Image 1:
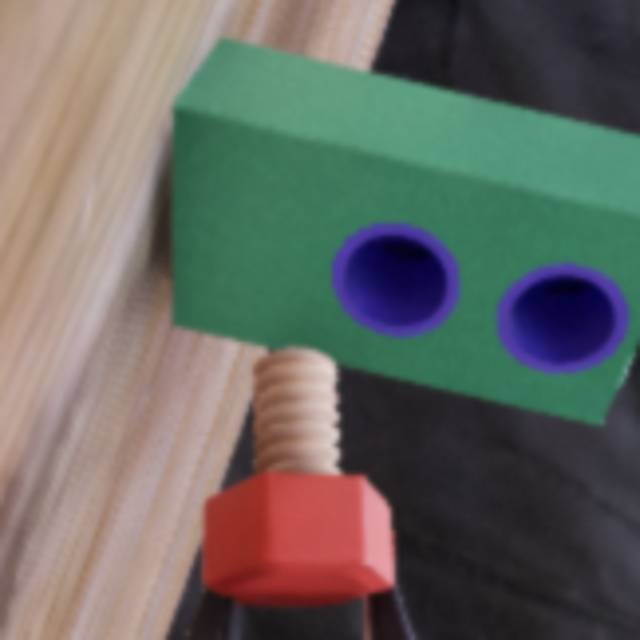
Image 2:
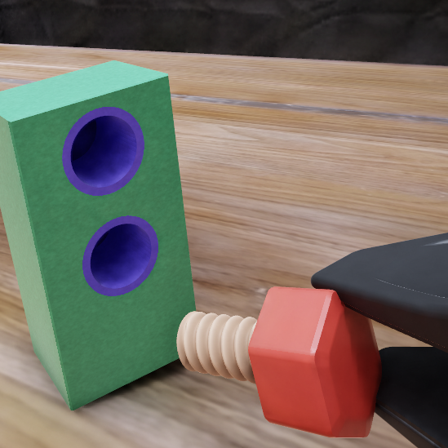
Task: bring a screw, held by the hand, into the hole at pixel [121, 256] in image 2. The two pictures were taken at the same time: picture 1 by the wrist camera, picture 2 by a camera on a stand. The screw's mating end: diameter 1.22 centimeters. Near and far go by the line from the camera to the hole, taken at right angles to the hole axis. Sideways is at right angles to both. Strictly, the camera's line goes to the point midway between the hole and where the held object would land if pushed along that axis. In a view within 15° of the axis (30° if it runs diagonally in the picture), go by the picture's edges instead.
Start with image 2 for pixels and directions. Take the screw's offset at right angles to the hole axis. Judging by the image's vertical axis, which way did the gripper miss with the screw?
Down
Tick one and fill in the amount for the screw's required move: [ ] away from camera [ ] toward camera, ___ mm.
Toward camera, 11.1 mm
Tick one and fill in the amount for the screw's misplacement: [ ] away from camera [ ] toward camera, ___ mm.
Away from camera, 11.1 mm
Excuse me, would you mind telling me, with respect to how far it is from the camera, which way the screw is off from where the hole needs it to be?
Too far from the camera
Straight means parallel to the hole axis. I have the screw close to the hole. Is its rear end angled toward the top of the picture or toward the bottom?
Top
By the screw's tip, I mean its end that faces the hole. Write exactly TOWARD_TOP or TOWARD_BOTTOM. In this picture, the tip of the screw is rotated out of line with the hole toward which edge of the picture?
TOWARD_BOTTOM
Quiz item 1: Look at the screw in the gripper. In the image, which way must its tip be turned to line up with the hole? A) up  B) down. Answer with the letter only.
A
